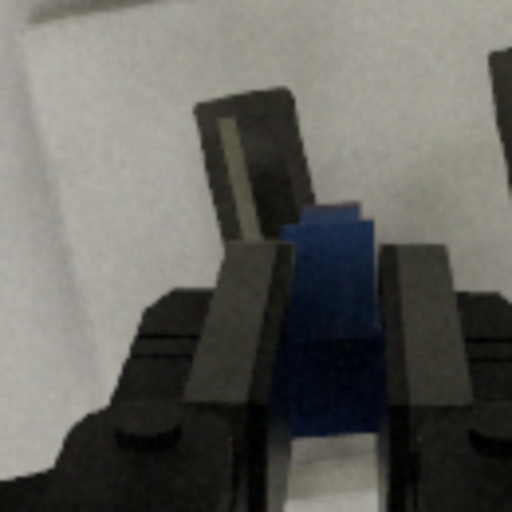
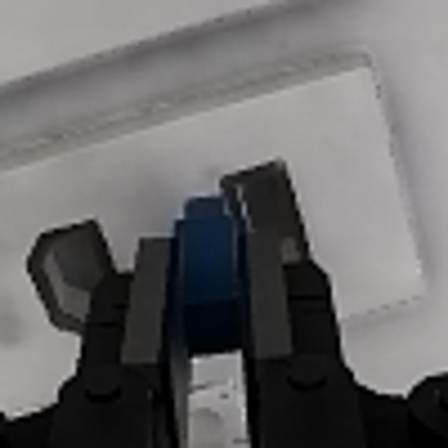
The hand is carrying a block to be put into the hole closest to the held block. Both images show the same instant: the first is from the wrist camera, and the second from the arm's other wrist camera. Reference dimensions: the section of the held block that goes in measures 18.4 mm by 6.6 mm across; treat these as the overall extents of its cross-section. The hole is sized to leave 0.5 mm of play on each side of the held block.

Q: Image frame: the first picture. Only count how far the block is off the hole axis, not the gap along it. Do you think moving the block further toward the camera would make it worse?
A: No

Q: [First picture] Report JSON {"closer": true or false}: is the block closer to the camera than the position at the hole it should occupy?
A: {"closer": false}

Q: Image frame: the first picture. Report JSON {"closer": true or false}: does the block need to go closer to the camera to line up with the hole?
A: {"closer": true}

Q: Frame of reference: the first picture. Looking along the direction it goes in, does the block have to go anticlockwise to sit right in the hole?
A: Yes

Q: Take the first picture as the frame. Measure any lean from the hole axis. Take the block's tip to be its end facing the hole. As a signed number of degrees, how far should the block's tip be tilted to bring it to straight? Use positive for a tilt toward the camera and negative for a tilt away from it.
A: +2°

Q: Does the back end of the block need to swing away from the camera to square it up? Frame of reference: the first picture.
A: Yes

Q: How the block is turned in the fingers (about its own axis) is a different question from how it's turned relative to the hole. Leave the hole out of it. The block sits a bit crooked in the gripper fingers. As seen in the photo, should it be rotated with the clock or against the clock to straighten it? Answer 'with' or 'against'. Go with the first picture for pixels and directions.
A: with

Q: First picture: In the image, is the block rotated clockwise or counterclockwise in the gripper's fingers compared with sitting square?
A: counterclockwise

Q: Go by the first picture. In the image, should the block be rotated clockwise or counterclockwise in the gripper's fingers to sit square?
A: clockwise

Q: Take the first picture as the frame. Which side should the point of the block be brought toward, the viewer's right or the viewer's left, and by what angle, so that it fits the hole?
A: The viewer's right, 4°

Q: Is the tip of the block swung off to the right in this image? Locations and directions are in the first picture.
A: No.

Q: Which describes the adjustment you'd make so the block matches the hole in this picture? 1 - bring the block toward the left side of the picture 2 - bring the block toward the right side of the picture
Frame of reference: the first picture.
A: 1
